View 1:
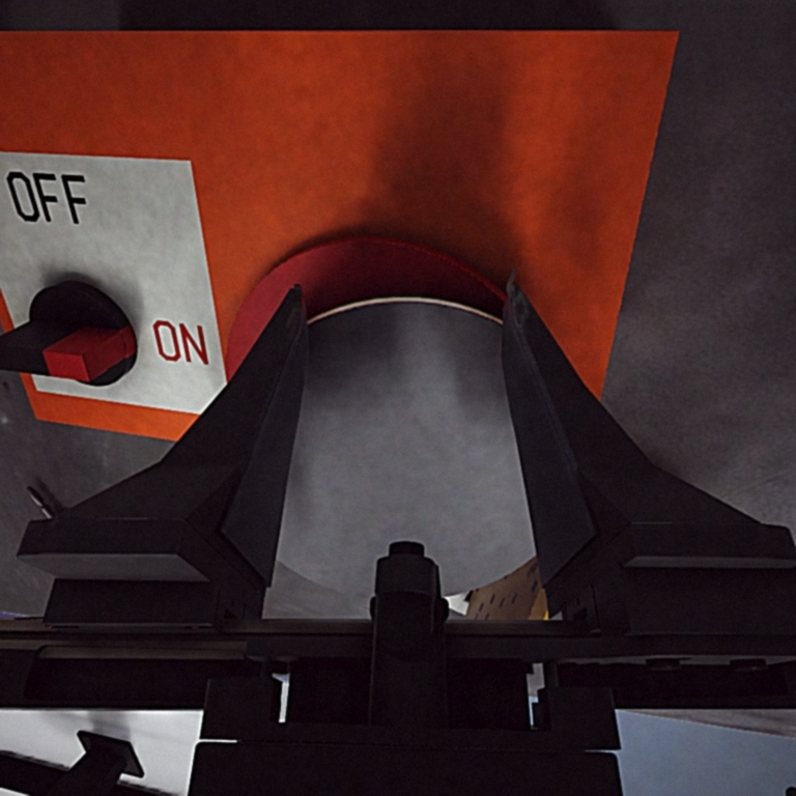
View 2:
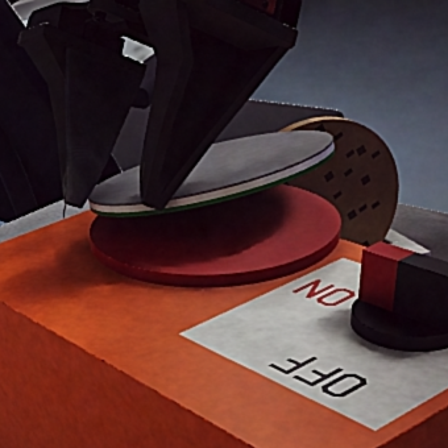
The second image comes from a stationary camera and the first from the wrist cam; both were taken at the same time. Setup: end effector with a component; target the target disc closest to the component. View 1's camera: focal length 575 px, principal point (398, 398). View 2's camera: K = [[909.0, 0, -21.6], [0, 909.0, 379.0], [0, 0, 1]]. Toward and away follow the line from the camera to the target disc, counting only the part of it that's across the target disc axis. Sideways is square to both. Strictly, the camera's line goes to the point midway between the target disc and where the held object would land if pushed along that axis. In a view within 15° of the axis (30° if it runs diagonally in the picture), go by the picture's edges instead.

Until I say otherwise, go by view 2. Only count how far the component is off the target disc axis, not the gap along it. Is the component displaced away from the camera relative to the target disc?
Yes
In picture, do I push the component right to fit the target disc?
Yes
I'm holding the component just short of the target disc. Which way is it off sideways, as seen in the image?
Left.
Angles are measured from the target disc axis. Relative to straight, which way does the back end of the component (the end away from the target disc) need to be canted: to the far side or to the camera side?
Camera side
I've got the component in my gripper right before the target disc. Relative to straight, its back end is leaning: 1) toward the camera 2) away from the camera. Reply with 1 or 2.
2
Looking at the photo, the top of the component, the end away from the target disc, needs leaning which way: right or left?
right
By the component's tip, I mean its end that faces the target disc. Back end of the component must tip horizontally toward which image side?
Right
